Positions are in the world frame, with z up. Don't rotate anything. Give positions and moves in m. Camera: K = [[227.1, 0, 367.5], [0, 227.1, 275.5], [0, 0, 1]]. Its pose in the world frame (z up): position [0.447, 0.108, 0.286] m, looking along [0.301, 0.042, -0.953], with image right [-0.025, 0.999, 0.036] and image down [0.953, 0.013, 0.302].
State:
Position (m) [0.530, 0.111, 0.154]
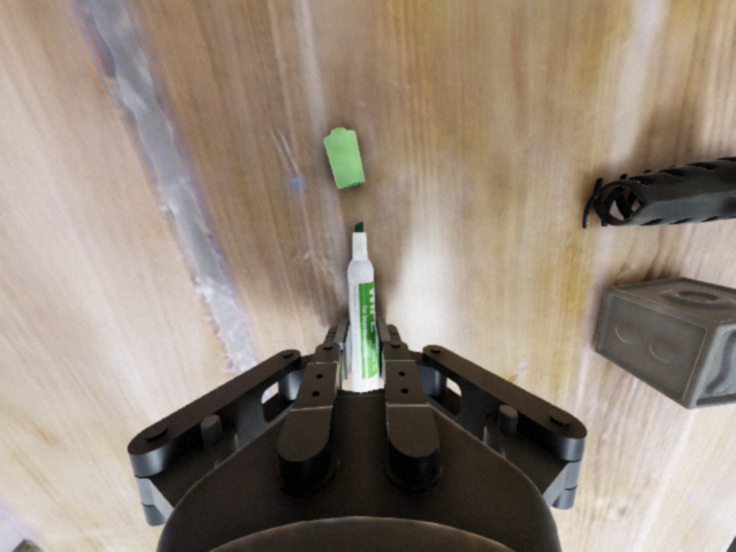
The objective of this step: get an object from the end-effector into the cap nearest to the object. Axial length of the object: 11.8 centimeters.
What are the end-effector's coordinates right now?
[0.530, 0.111, 0.154]
